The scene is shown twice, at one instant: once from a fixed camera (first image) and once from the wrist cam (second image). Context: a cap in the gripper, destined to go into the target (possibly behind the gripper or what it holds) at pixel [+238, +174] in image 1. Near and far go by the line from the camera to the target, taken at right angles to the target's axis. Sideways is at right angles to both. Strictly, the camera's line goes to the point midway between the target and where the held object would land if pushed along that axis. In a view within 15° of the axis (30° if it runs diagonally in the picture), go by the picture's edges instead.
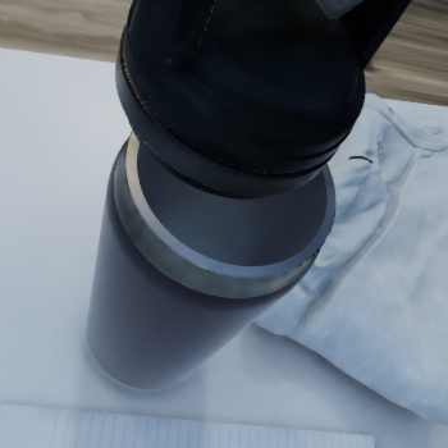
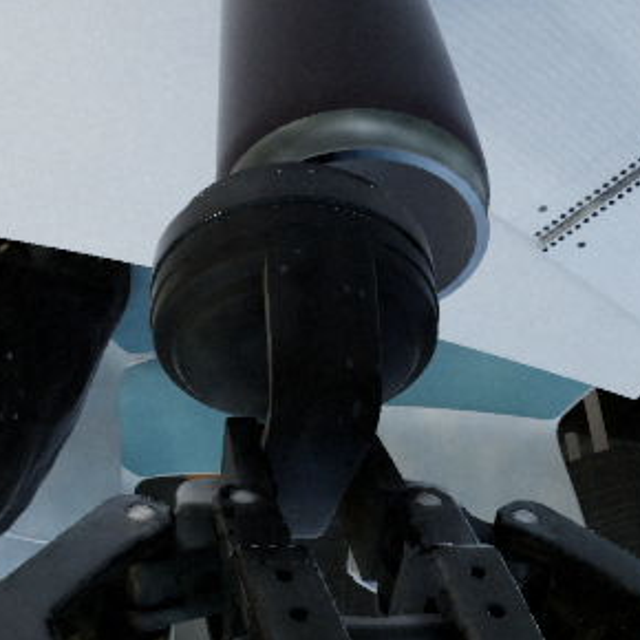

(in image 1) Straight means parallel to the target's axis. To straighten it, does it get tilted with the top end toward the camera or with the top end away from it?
Top toward
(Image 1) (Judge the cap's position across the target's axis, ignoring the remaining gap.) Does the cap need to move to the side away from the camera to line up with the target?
No
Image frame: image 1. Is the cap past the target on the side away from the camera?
Yes
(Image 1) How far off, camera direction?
15.2 mm too far from the camera.
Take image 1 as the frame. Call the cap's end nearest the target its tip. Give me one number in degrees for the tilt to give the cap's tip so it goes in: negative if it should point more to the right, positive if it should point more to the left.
-2°
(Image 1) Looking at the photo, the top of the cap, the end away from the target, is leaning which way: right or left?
right
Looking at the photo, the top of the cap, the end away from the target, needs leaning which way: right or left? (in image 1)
left
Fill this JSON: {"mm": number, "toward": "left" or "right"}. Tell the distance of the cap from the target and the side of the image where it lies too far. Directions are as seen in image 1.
{"mm": 14.0, "toward": "left"}
